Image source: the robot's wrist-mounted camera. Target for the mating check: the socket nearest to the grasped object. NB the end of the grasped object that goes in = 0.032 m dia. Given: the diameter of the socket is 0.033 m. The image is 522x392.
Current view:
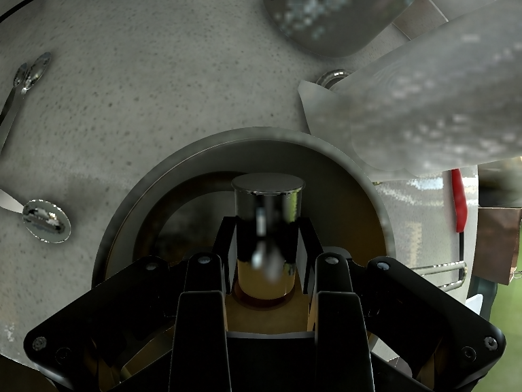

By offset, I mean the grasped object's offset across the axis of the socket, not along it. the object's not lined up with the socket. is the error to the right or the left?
to the right
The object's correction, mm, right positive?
-2.1 mm
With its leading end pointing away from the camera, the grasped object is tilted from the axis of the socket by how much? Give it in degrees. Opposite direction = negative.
-4
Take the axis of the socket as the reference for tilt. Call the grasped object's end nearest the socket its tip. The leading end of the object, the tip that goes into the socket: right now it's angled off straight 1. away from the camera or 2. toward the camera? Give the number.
2
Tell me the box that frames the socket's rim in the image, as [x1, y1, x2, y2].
[234, 268, 291, 307]
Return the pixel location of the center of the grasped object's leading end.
x=266, y=281
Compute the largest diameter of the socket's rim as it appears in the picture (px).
56 px
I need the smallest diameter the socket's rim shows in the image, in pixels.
39 px
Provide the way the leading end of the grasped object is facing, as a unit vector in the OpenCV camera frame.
[-0.01, 0.95, 0.32]
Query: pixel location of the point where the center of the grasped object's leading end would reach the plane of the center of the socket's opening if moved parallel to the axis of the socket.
x=266, y=286
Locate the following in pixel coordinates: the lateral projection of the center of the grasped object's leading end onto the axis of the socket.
x=262, y=282
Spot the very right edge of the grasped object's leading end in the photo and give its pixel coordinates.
x=294, y=281
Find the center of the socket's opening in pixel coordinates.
x=262, y=286
